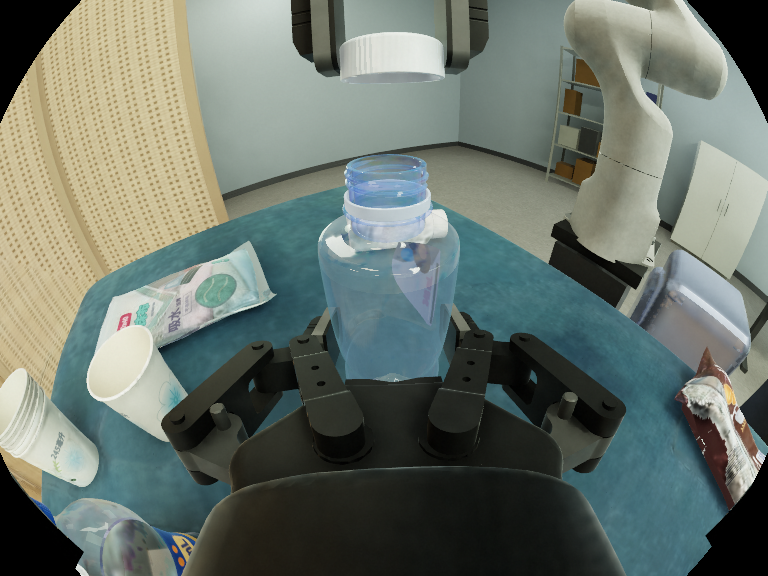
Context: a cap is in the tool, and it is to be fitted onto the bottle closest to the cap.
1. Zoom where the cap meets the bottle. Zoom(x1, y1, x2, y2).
zoom(240, 0, 490, 250)
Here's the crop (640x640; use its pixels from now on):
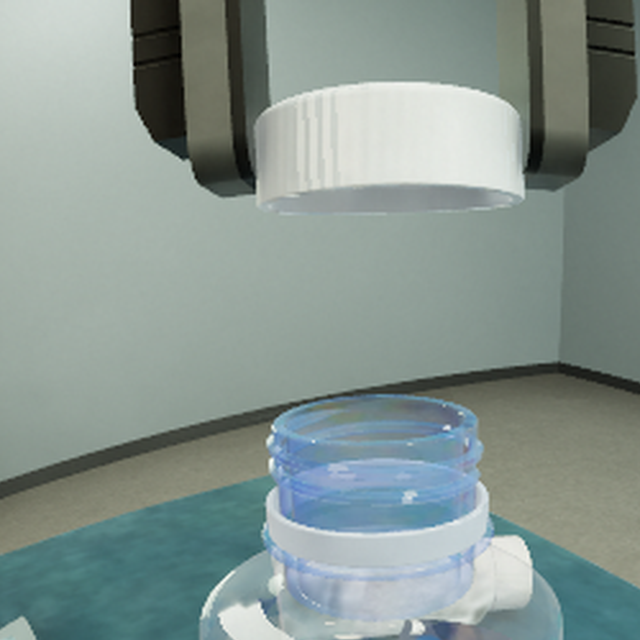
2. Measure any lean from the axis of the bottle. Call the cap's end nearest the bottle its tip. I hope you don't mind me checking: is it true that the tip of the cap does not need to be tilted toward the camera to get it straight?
Yes
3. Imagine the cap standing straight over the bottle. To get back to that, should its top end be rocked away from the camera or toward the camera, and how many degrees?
Toward the camera, 4.5 degrees.
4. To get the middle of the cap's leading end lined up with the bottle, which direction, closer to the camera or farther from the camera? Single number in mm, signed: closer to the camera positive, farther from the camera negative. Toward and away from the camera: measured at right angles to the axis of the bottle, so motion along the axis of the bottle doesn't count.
-3.1
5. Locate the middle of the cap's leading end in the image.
[390, 201]
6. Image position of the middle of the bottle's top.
[374, 416]
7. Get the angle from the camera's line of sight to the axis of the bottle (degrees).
75.7
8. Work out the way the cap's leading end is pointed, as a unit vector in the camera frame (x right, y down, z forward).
[0.04, 0.82, 0.57]
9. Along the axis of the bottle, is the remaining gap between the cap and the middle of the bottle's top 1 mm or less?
no
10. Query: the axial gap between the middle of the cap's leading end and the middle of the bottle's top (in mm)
29.2
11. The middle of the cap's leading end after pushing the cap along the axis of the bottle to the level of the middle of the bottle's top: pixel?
[396, 421]
